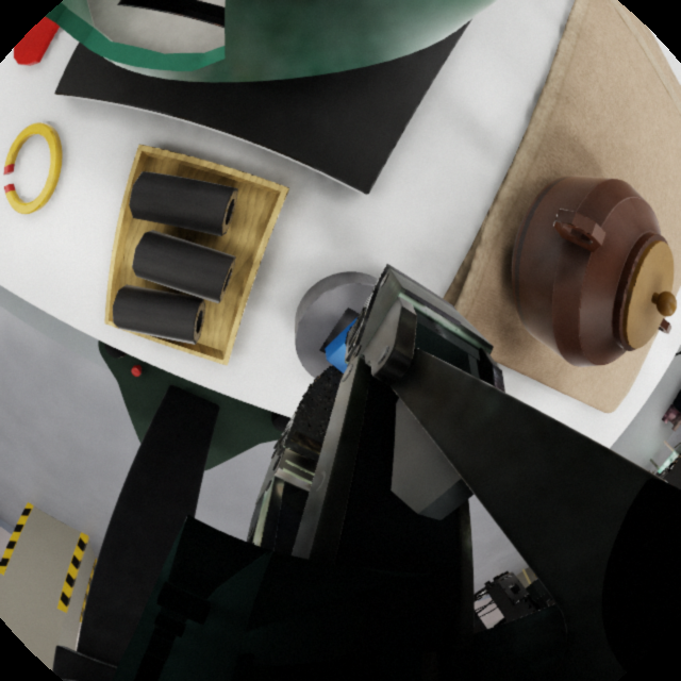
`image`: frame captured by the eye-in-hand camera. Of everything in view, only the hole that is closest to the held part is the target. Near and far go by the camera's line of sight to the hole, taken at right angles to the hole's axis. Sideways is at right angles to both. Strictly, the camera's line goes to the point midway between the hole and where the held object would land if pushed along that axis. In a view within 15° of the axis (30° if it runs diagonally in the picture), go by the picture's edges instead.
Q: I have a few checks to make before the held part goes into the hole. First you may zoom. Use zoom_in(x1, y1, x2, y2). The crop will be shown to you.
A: zoom_in(290, 260, 440, 410)
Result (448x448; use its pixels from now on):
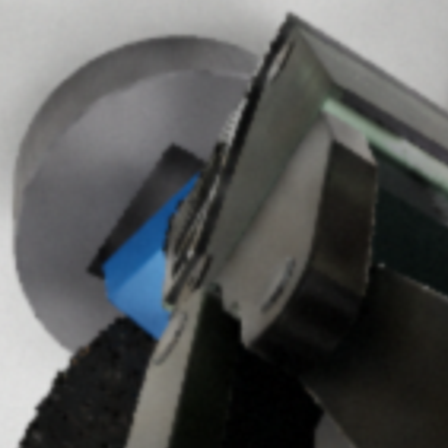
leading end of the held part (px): (203, 259)
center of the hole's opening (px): (193, 242)
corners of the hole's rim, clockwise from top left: (171, 142), (299, 215), (212, 331), (85, 271)
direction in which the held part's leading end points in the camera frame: [-0.10, -0.43, 0.90]
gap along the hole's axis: 3.8 mm
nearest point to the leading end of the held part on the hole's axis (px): (197, 253)
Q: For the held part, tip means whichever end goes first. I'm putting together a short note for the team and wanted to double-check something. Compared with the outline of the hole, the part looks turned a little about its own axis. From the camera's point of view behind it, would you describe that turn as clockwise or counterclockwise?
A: Clockwise
